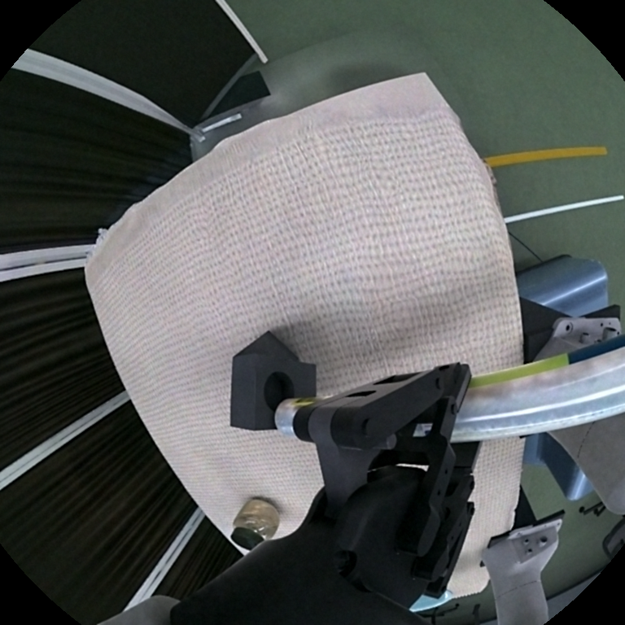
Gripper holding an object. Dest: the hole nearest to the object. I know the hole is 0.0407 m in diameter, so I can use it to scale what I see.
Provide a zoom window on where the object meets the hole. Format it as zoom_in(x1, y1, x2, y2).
zoom_in(190, 320, 350, 480)
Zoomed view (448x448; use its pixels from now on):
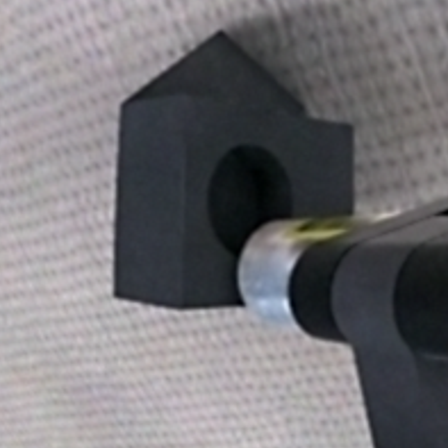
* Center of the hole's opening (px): (252, 201)
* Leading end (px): (281, 273)
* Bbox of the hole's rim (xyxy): [207, 144, 292, 260]
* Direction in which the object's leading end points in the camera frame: [-0.67, 0.27, 0.69]
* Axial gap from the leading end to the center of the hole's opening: 4.7 mm
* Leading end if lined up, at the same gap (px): (261, 201)
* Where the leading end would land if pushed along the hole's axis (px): (271, 273)
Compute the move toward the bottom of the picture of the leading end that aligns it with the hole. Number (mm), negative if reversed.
-25.0
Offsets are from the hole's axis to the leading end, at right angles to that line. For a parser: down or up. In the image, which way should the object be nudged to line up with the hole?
up
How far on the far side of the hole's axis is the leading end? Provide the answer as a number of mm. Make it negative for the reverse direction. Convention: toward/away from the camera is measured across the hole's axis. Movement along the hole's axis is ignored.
10.1
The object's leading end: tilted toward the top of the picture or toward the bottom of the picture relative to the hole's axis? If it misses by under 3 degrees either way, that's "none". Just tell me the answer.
none
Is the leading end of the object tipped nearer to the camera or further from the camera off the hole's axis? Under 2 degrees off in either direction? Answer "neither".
Further
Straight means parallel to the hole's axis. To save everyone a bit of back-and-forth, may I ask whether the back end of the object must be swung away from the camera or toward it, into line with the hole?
Away
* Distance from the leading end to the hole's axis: 26.9 mm
